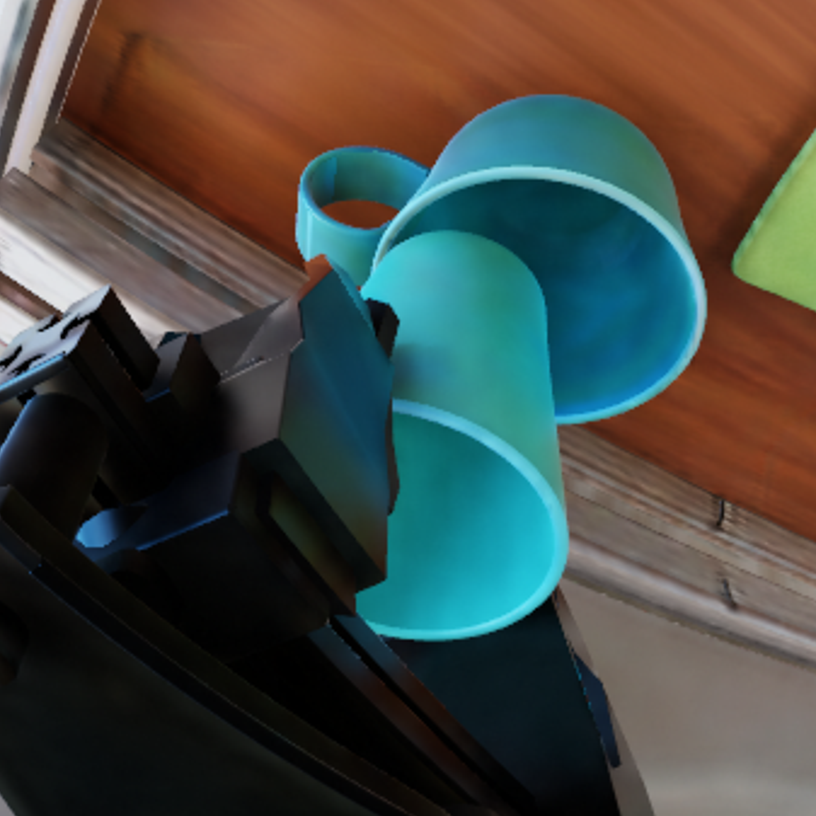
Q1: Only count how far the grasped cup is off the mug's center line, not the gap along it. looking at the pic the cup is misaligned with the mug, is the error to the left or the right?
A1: to the left
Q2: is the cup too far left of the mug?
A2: yes
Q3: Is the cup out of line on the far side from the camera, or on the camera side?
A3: On the camera side, 1.1 mm.
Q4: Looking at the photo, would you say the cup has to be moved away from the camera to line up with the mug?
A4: Yes
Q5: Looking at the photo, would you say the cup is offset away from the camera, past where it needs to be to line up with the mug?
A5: No
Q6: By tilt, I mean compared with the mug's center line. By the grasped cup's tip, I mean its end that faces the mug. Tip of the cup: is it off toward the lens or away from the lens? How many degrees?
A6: Away from the lens, 10°
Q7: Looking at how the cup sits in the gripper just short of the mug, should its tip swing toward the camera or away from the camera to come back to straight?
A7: Its tip should swing 10° toward the camera.
